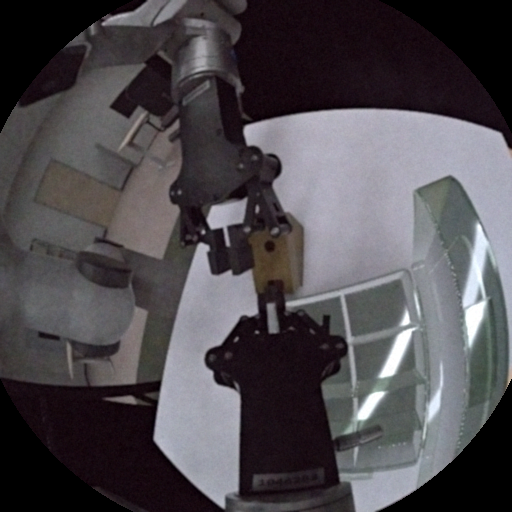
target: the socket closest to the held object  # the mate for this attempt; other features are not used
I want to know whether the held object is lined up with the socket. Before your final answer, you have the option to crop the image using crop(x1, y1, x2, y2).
crop(200, 240, 300, 340)
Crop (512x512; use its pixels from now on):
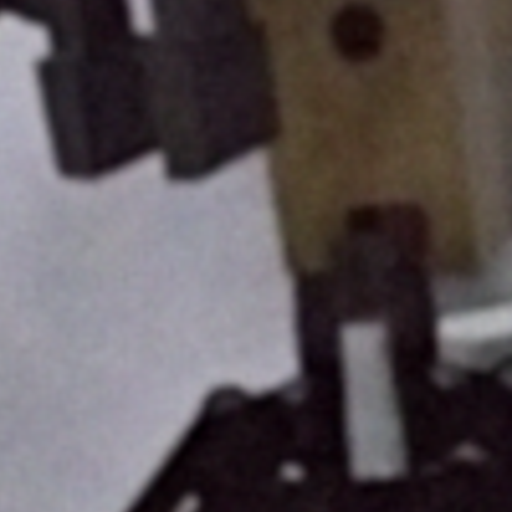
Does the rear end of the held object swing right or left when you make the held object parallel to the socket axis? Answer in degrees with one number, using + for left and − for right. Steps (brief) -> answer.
Leading end at (355, 251)
20 mm back along its center line: (362, 303)
If it were straight, that would be at (310, 290)
The difference has a component of 47.8 px right
At about 5.41 px/mm, that's 47.8 / 5.41 = 8.8 mm
Its rear end leans asin(8.8 / 20) = 26° that way, so its leading end points left
=> 26
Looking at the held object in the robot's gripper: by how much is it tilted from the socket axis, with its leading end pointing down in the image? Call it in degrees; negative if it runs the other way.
-4
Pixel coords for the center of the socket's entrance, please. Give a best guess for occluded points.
(388, 232)
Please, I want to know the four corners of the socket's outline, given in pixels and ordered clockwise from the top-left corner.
(343, 206), (426, 203), (434, 259), (351, 260)
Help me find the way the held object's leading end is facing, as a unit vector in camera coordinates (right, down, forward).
[0.01, -0.29, 0.96]
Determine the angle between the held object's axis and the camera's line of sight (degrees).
27 deg
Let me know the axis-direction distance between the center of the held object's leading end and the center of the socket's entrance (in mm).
9.7 mm
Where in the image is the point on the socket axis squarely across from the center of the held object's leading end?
(369, 249)
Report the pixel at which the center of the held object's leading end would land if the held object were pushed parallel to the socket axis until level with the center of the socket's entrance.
(375, 234)
